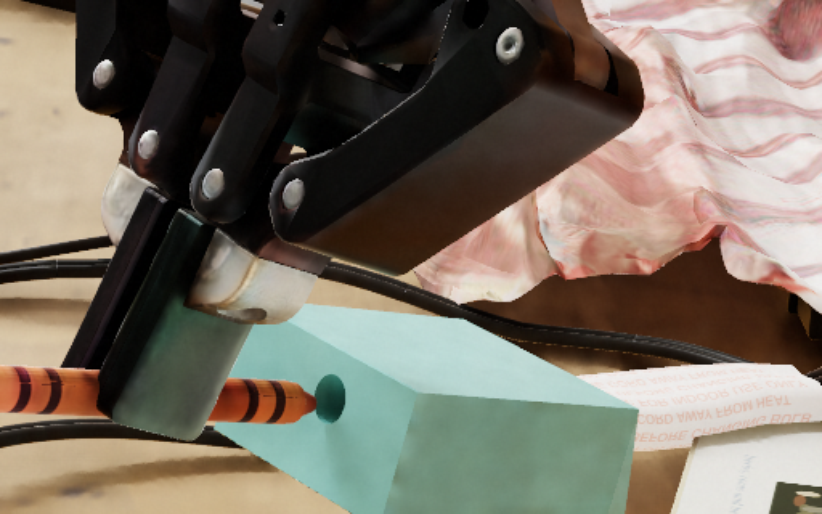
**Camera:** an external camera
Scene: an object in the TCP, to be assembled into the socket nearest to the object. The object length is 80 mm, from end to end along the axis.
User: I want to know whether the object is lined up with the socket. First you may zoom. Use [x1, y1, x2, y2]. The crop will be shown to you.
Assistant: [140, 270, 380, 510]
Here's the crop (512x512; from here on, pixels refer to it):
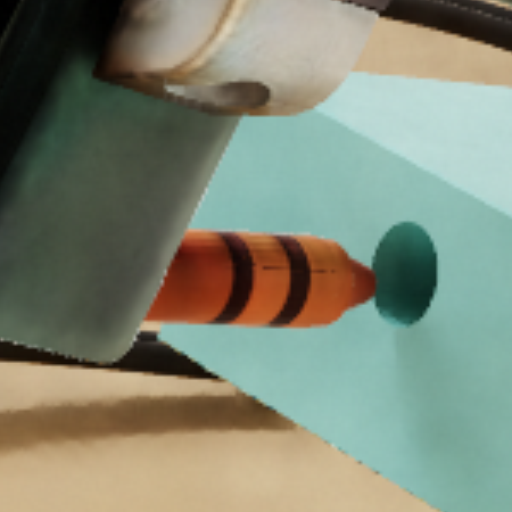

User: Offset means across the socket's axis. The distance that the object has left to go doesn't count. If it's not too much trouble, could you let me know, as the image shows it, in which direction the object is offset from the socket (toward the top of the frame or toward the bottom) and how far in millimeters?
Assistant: Toward the bottom of the frame, 1.1 mm

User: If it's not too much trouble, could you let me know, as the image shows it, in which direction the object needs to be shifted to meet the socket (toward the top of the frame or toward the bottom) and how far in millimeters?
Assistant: Toward the top of the frame, 1.1 mm

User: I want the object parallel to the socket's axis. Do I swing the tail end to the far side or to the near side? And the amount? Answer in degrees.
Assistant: 3 deg to the far side

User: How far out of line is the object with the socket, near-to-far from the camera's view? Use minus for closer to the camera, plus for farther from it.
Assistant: +2.6 mm

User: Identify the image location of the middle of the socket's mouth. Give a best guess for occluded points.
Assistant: (404, 274)

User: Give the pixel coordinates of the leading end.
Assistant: (366, 284)

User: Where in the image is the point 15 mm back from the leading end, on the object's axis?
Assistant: (238, 278)

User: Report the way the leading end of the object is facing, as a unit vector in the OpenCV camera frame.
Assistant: [0.70, 0.07, 0.71]

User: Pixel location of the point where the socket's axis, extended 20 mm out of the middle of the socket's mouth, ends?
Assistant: (223, 261)

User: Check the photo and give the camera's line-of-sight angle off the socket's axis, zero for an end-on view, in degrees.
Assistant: 49

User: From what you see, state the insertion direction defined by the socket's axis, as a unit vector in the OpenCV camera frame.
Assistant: [0.74, 0.09, 0.67]

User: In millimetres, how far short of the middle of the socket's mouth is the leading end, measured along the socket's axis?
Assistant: 2.0 mm

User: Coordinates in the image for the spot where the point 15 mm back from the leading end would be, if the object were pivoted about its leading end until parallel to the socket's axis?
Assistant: (231, 275)

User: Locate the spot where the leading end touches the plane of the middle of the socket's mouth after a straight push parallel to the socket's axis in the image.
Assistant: (383, 285)
